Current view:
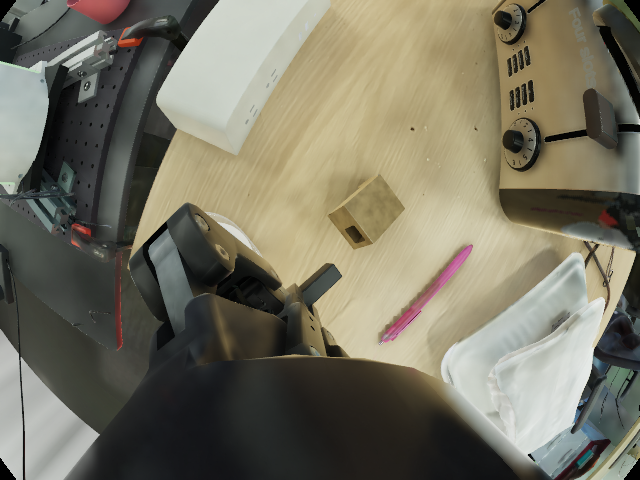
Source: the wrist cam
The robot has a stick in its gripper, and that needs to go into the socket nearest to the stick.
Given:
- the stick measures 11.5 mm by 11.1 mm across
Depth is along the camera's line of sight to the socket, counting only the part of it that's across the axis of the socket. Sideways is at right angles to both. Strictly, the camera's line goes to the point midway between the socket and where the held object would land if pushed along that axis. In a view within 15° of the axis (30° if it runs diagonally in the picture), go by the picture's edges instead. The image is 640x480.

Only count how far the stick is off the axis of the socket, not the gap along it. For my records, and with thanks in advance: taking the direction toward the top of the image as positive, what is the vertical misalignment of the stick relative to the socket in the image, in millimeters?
-6.8 mm
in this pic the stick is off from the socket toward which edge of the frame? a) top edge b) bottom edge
b
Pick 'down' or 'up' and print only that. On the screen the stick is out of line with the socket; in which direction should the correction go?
up
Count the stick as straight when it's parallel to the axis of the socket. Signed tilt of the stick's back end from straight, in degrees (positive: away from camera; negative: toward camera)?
+5°
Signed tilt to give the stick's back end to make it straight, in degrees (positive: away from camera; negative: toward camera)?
-5°
